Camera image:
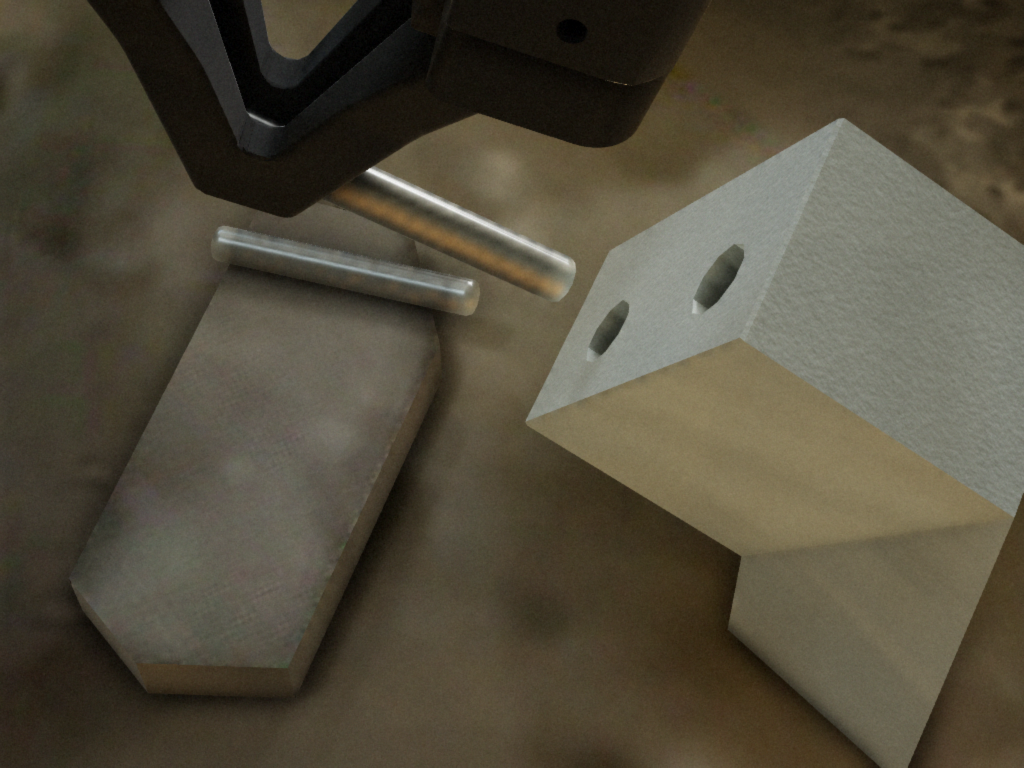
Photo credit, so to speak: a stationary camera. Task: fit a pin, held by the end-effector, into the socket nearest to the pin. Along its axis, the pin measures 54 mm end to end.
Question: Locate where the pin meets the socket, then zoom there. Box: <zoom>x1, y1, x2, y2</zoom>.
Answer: <zoom>330, 80, 660, 410</zoom>
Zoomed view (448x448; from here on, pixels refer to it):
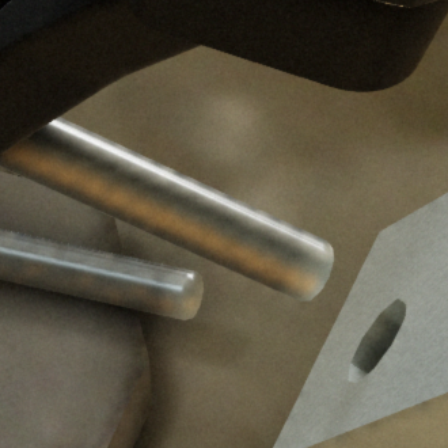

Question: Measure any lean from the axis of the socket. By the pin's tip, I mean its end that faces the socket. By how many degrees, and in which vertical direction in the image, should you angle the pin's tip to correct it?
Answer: 8° down

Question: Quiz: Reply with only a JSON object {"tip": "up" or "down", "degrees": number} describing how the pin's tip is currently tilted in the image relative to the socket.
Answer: {"tip": "up", "degrees": 8}

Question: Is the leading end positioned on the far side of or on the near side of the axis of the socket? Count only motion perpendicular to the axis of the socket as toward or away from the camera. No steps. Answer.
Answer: Far side

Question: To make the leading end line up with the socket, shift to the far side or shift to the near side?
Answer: Near side
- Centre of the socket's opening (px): (377,340)
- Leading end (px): (321,275)
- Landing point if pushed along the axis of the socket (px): (386,316)
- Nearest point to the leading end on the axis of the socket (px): (312,299)

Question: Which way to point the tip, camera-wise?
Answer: Toward the camera.

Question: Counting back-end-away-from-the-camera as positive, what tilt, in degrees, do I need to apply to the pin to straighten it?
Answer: 6 degrees
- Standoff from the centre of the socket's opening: 9 mm
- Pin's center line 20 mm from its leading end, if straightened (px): (167,176)
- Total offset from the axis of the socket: 3 mm
